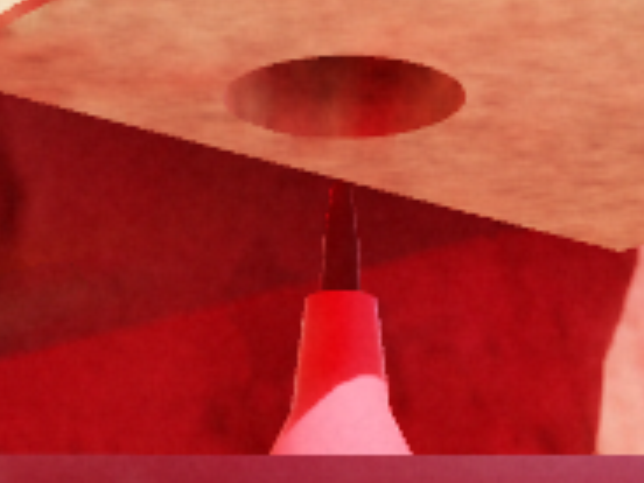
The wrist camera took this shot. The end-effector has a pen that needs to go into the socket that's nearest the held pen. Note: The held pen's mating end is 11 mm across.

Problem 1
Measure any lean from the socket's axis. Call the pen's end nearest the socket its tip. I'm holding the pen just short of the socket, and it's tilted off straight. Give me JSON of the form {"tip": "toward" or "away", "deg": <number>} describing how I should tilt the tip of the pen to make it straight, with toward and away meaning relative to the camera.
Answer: {"tip": "toward", "deg": 3}
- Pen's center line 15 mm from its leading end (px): (340, 411)
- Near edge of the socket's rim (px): (344, 55)
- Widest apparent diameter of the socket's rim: 243 px
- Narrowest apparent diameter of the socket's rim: 83 px
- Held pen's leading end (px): (341, 178)
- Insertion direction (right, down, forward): [-0.01, -0.99, 0.12]
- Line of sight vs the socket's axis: 70°
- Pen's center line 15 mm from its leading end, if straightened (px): (343, 414)
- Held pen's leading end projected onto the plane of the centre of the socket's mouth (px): (340, 99)
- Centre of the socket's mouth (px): (344, 99)
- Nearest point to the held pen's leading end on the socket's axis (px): (345, 177)

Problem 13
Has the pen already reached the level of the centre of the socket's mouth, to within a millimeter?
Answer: No
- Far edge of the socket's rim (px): (344, 138)

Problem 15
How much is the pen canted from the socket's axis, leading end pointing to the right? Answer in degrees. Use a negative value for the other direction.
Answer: 1
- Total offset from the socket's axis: 0.3 mm
